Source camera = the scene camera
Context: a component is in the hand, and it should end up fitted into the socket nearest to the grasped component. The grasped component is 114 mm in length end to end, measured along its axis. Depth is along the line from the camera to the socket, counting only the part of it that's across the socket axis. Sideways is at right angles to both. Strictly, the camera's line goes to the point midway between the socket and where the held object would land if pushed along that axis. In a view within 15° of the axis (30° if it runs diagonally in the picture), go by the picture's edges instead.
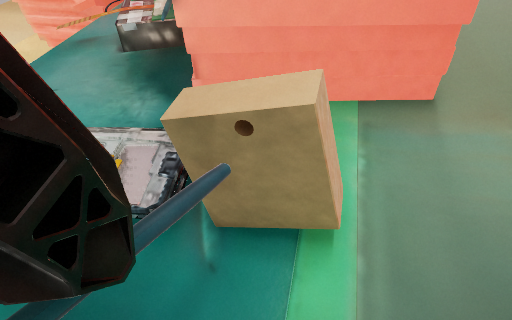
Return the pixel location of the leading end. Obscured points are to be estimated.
(226, 168)
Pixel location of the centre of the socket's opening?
(244, 128)
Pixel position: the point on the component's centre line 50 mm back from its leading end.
(122, 249)
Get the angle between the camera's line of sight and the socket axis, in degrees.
40 deg
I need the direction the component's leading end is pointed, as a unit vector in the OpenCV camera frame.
[0.47, -0.40, 0.79]
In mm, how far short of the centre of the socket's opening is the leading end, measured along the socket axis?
25.0 mm
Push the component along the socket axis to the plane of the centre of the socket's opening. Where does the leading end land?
(244, 128)
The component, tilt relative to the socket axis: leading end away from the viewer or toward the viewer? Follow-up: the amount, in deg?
Away, 8 deg
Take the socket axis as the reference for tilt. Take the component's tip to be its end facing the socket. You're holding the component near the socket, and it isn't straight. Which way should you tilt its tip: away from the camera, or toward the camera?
toward
